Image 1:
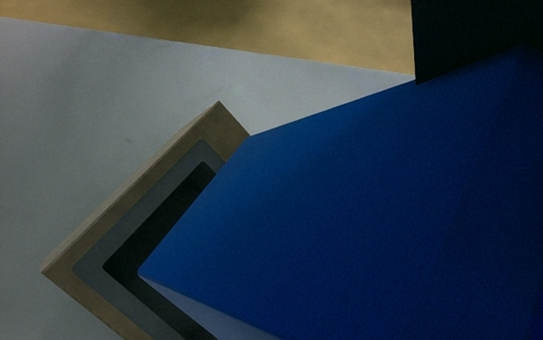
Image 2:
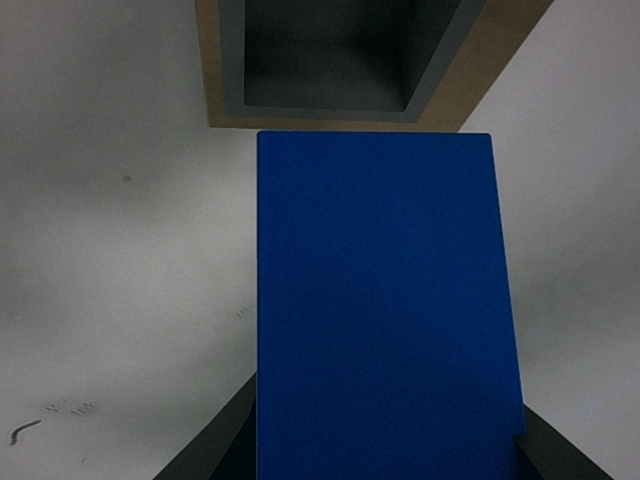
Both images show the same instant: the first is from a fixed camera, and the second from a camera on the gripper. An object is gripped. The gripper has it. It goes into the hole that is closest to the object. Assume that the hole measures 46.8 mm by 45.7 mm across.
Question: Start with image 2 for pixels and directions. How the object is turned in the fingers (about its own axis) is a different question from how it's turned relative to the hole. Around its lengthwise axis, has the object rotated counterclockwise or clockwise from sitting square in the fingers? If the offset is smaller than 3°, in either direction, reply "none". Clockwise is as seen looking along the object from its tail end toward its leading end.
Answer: Clockwise
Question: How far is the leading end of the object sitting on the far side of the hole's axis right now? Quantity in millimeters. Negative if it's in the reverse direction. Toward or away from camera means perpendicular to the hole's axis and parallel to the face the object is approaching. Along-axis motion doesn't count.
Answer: 0.5
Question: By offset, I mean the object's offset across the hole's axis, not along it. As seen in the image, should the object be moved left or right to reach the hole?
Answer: Left
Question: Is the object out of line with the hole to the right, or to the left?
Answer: right
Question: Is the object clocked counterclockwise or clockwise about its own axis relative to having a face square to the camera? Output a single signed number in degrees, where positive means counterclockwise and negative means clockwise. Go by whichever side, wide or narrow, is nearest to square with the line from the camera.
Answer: -10
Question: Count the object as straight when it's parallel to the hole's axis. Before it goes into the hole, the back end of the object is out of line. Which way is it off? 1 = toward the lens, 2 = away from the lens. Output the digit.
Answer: 2
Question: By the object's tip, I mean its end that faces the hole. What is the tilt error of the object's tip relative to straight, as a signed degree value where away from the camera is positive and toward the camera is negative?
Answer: -3°
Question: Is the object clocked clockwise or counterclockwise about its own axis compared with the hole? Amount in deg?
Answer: Counterclockwise, 3°
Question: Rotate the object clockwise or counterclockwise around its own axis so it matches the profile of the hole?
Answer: Clockwise
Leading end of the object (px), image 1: (258,254)
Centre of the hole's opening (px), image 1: (207,257)
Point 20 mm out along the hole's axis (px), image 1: (233,260)
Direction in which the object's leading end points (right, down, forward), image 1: [-0.55, 0.10, 0.83]
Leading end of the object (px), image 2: (358,176)
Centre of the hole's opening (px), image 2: (339,57)
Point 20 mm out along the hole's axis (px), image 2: (343,130)
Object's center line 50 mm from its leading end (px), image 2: (369,407)
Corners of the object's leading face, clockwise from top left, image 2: (256,129), (493,132), (427,208), (259,208)
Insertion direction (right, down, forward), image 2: [-0.04, -0.95, 0.32]
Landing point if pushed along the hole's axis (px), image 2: (350,57)
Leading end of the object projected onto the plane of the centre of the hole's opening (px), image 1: (212,250)
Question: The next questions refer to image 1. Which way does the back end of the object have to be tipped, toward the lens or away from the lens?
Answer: Toward the lens
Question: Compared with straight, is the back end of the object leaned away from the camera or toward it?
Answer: Away from the camera
